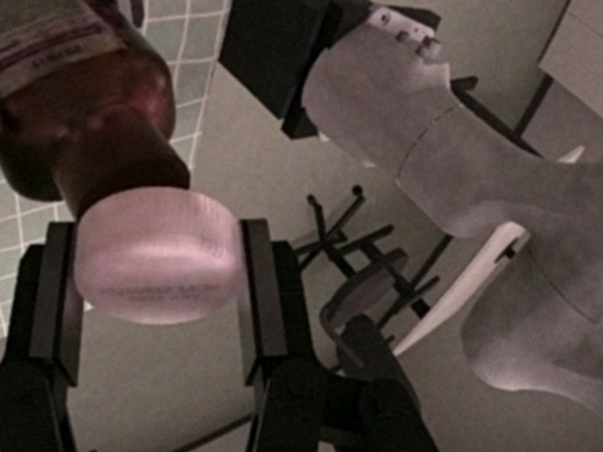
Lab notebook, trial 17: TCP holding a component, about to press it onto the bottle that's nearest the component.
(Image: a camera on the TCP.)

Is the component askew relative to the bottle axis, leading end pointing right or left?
right
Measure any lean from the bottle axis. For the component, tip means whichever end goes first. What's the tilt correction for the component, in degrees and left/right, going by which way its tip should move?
27° left
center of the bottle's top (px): (135, 203)
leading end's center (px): (158, 236)
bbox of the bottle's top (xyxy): [76, 154, 190, 246]
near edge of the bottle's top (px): (113, 167)
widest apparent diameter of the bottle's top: 126 px
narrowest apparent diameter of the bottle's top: 76 px
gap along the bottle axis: 13 mm
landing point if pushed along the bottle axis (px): (136, 202)
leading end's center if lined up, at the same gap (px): (157, 237)
